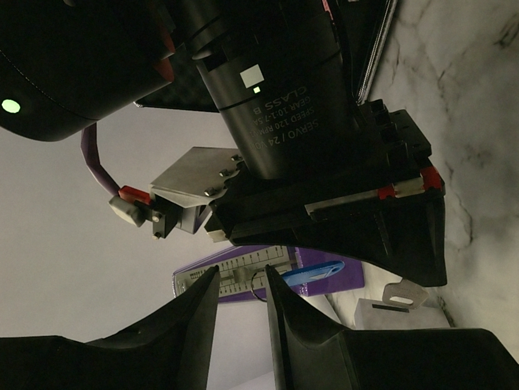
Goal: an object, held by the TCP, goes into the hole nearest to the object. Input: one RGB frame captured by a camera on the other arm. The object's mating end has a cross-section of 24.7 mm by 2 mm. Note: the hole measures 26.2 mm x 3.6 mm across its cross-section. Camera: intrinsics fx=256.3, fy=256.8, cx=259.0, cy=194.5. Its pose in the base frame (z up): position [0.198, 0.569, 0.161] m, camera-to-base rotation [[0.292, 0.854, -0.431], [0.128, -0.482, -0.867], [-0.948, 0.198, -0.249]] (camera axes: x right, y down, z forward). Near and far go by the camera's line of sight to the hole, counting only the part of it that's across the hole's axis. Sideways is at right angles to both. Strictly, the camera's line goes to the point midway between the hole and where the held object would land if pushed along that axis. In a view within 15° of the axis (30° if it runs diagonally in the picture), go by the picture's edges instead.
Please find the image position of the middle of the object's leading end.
(398, 305)

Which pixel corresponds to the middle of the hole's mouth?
(390, 308)

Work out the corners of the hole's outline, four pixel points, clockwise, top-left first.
(371, 303), (408, 308), (409, 313), (372, 307)

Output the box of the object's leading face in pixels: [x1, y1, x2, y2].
[381, 300, 415, 310]

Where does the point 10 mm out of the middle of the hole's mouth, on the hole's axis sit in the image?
(393, 300)

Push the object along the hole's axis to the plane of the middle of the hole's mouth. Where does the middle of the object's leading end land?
(389, 324)

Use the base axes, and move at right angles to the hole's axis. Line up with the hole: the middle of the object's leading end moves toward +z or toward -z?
-z

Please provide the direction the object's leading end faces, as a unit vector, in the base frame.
[0.45, -0.89, 0.06]

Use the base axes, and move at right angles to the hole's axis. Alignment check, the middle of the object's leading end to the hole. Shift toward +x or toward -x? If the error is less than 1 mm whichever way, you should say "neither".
-x

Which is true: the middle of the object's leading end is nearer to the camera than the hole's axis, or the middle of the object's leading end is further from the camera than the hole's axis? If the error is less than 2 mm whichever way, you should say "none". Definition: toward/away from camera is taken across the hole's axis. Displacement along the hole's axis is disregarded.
nearer

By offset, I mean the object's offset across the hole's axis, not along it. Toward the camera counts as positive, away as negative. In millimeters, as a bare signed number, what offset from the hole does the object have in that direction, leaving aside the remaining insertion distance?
13

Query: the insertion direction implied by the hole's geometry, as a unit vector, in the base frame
[0.49, -0.87, 0.00]

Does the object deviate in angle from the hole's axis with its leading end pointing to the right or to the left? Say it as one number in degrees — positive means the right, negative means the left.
-4

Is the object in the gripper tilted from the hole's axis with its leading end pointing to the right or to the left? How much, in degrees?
4° left

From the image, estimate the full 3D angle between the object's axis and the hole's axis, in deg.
4
